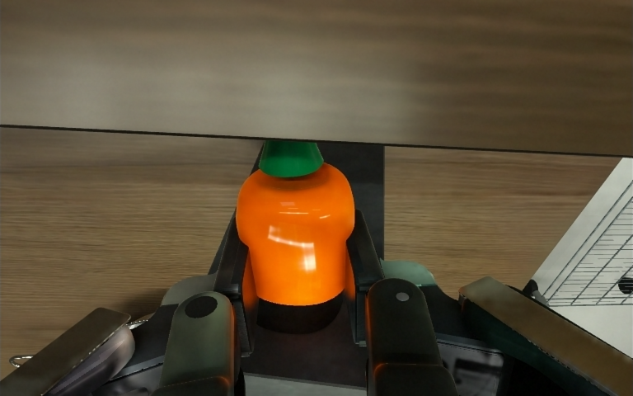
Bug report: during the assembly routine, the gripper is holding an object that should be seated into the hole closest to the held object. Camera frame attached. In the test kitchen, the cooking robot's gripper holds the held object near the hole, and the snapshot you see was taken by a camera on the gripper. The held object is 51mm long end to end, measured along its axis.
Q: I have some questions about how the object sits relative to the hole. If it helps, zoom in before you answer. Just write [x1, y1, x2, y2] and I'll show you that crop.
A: [120, 6, 510, 396]
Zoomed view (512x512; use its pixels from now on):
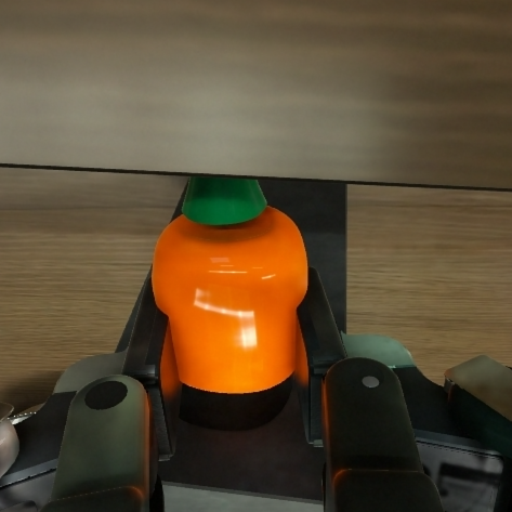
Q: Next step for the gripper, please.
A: Swing the object's back end 12 deg toward the viewer, pivoting on its leading end. Move the object 2.4 mm to the left and 7.9 mm away from the viewer. Then slide it straight in.
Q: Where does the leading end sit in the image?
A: [235, 349]
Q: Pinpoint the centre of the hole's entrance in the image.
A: [228, 372]
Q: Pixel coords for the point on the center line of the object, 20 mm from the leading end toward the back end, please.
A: [229, 279]
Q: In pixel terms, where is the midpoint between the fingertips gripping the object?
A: [233, 309]
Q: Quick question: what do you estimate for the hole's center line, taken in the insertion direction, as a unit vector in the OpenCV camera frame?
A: [0.03, 0.75, 0.66]
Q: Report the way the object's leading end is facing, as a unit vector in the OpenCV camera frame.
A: [0.05, 0.86, 0.50]
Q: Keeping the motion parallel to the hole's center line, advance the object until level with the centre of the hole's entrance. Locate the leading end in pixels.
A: [240, 396]
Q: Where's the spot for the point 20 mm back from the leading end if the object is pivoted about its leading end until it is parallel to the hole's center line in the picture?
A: [230, 291]
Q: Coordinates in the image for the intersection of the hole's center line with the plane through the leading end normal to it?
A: [223, 325]
